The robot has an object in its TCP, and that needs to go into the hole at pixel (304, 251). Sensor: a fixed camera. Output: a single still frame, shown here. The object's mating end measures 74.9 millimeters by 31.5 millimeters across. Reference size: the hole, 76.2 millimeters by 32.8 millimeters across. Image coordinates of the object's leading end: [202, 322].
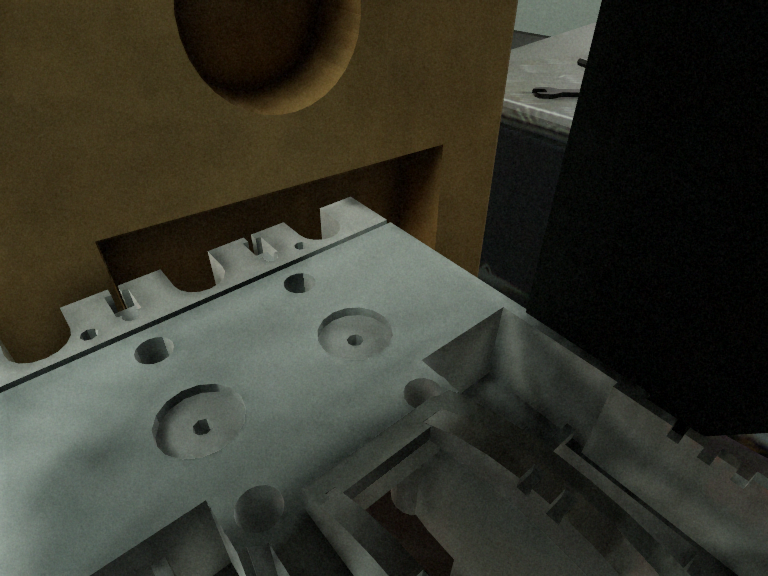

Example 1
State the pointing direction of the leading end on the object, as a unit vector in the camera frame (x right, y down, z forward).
[-0.65, -0.49, 0.58]
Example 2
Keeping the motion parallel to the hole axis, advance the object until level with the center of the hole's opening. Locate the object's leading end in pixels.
[193, 306]
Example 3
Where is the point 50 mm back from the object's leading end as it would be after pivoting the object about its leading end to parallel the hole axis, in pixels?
[319, 532]
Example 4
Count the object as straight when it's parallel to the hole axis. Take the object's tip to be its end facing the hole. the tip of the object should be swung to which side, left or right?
right
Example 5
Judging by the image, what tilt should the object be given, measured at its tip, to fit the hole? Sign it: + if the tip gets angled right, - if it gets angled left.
6°
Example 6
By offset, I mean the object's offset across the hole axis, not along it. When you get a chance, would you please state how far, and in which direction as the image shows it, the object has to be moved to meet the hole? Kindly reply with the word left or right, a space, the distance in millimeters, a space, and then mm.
right 25.8 mm
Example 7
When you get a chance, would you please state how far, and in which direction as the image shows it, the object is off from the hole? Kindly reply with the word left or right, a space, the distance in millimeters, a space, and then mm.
left 25.8 mm
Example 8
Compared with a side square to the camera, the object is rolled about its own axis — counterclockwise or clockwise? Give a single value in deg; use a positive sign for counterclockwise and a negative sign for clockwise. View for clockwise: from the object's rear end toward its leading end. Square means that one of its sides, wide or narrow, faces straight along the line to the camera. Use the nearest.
-16
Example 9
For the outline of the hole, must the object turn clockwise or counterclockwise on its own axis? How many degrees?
0 deg
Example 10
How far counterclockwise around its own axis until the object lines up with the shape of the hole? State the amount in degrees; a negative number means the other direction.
0
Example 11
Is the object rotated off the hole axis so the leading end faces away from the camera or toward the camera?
Toward
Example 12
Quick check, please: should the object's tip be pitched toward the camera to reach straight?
No
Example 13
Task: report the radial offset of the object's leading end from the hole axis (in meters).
0.0263 m
